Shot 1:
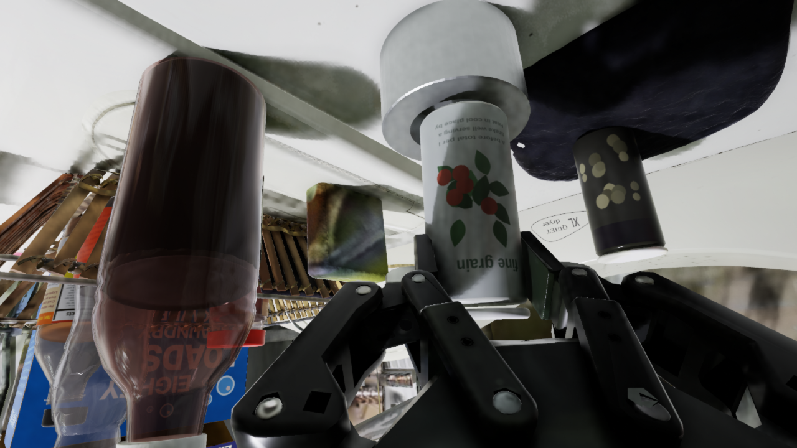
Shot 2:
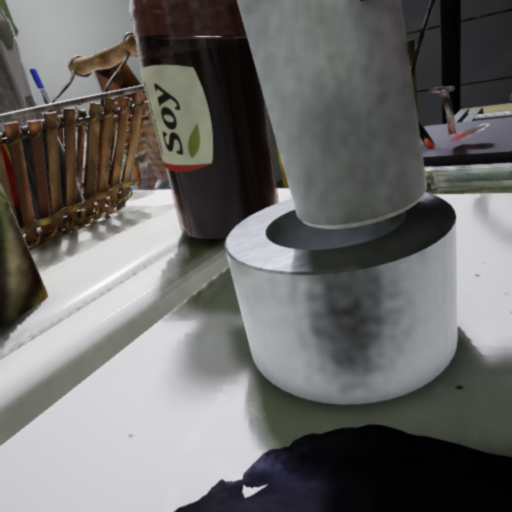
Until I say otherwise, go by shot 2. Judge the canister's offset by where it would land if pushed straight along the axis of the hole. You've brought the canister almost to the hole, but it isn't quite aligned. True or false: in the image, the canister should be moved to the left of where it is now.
True
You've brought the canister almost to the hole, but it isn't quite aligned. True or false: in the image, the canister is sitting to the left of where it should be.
False
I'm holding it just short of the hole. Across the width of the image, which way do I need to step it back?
To the left.
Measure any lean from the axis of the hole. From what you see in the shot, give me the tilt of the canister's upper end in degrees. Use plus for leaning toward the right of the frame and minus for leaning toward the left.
-5.8°
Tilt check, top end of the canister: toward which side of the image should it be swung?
Right
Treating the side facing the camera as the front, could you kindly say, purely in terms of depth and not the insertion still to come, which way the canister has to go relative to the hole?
Toward the front
